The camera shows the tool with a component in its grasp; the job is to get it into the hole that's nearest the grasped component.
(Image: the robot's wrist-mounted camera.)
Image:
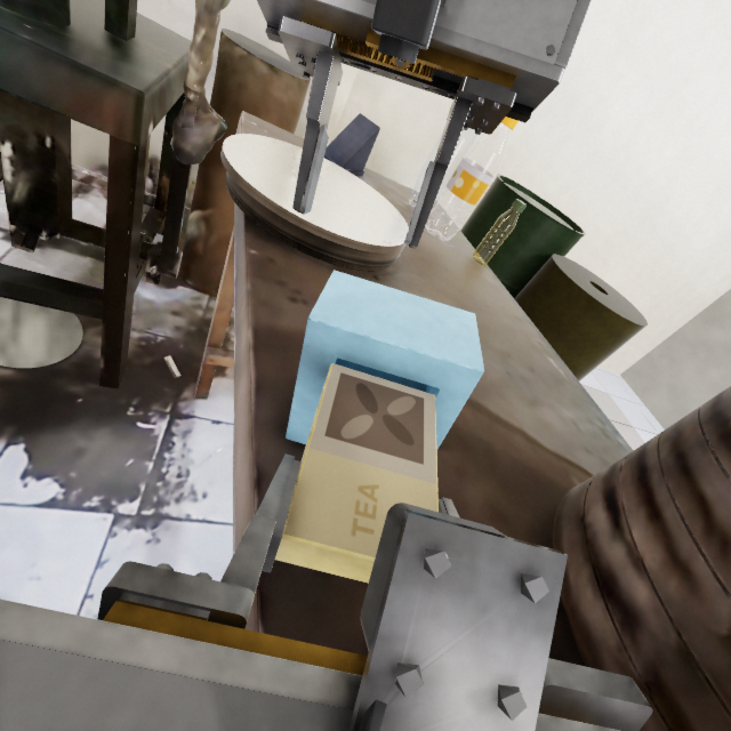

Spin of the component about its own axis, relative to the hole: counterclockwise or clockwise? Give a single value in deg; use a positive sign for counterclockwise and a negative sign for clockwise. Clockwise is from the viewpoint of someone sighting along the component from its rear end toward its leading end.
-3

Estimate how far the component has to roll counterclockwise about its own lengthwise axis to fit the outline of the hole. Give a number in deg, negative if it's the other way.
3

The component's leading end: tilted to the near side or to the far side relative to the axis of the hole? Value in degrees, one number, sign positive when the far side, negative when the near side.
-3

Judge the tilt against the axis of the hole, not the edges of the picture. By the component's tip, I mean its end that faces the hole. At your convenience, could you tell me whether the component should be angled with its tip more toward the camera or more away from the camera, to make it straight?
Away

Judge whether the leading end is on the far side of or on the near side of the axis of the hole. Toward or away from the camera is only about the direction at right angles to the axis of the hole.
near side

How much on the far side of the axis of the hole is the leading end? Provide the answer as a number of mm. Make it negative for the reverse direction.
-4.2

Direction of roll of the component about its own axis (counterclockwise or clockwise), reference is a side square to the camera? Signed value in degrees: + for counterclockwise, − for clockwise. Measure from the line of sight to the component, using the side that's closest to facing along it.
-13

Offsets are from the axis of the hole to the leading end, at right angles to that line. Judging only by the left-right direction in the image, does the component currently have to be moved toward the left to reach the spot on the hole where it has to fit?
No

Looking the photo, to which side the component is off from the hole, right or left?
Left

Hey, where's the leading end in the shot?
[378, 391]

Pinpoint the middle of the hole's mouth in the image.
[381, 388]

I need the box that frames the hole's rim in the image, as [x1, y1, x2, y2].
[326, 356, 441, 418]

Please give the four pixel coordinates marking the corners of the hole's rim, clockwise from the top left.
[334, 356], [441, 389], [425, 418], [326, 388]

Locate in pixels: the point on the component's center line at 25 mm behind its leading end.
[373, 427]

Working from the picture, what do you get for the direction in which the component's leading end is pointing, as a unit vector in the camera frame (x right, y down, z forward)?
[0.12, -0.65, 0.75]

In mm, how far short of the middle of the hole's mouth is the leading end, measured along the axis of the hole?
7.7 mm

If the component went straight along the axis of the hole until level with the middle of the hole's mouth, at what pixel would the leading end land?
[380, 382]
